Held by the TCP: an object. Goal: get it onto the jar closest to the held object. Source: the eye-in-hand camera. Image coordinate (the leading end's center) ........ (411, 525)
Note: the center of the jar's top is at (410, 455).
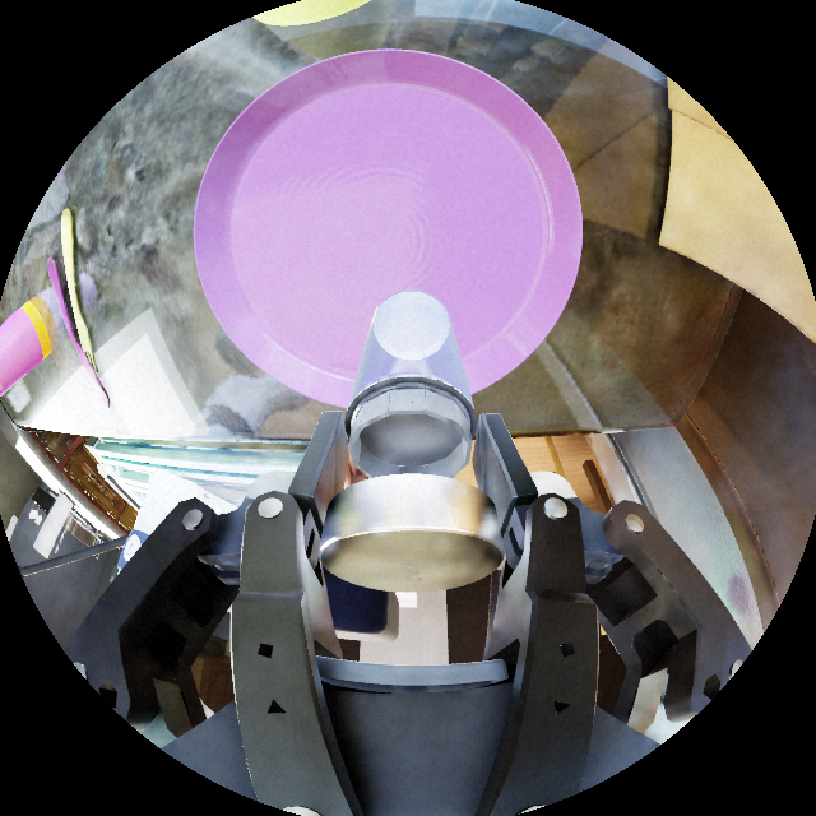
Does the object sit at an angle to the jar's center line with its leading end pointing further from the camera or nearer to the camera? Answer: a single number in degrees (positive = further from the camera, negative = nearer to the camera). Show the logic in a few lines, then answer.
Leading end at (411, 525)
10 mm back along its center line: (411, 560)
If it were straight, that would be at (411, 561)
The difference has a component of 0.7 px nearer to the camera
At about 1.26 px/mm, that's 0.7 / 1.26 = 0.6 mm
Its tail end leans asin(0.6 / 10) = 3° that way, so its leading end points further from the camera
Answer: +3
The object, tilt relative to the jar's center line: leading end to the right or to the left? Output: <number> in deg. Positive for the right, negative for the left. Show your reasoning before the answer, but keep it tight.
Leading end at (411, 525)
10 mm back along its center line: (411, 560)
If it were straight, that would be at (411, 561)
The difference has a component of 0.1 px to the right
At about 4.21 px/mm, that's 0.1 / 4.21 = 0.0 mm
Its tail end leans asin(0.0 / 10) = 0° that way
Answer: 0
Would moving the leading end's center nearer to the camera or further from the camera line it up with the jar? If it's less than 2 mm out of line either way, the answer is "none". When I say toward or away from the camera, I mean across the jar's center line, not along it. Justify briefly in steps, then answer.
Leading end at (411, 525), jar at (410, 455)
Gap along the axis ≈ 22.7 mm
Pushed straight on, it lands at (411, 457)
Its miss has a component of 1.5 px further from the camera
Scale that way ≈ 2.07 px/mm
Offset = 1.5 / 2.07 = 0.7 mm
Answer: none
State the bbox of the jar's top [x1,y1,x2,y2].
[349, 409, 471, 488]
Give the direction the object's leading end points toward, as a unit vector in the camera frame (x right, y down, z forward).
[0.01, -0.62, 0.78]
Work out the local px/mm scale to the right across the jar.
3.3
